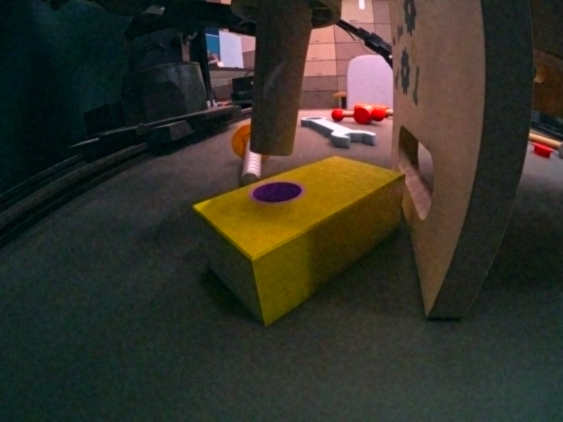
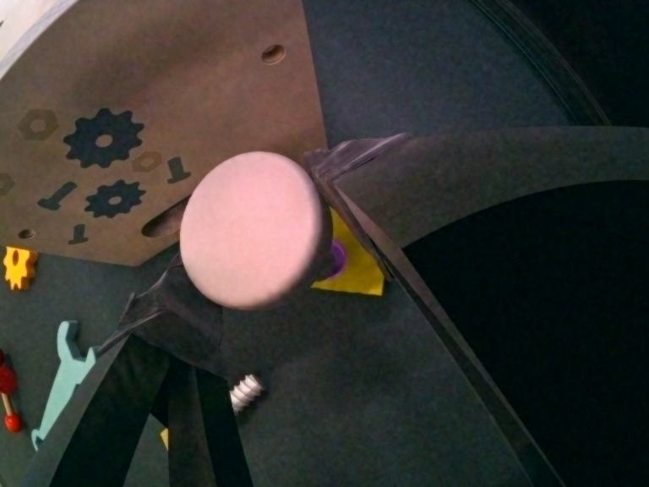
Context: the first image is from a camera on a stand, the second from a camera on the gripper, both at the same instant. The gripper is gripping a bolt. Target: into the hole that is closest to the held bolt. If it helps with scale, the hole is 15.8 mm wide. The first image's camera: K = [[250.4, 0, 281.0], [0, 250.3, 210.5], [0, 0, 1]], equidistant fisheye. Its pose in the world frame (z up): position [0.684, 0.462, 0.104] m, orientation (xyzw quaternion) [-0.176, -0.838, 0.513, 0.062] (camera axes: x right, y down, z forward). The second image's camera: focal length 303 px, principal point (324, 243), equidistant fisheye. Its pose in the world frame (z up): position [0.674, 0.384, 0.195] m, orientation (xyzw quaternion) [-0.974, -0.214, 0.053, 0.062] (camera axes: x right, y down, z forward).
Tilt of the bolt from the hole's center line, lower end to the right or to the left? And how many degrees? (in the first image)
Left, 10°
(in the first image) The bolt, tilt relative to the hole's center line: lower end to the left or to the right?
Left
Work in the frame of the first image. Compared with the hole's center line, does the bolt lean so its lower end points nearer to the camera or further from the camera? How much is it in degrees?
Nearer, 5°
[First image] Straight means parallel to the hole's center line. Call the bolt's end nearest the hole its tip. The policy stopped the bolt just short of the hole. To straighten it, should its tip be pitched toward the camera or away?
Its tip should be pitched away from the camera.
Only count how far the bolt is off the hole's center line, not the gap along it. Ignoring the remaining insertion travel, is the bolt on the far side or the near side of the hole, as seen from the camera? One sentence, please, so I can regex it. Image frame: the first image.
It is on the far side.
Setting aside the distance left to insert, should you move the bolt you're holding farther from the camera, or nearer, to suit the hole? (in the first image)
Nearer
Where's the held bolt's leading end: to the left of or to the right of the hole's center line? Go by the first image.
Left
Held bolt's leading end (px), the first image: (270, 152)
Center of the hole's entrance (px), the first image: (277, 191)
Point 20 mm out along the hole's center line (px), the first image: (271, 129)
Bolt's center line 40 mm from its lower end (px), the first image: (283, 29)
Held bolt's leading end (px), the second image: (317, 263)
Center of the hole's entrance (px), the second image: (324, 258)
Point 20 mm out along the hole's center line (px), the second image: (320, 252)
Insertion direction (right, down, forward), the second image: [0.08, 0.14, 0.99]
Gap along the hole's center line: 12.3 mm
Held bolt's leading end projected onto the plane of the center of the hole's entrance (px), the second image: (320, 265)
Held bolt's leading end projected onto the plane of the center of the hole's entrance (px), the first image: (274, 187)
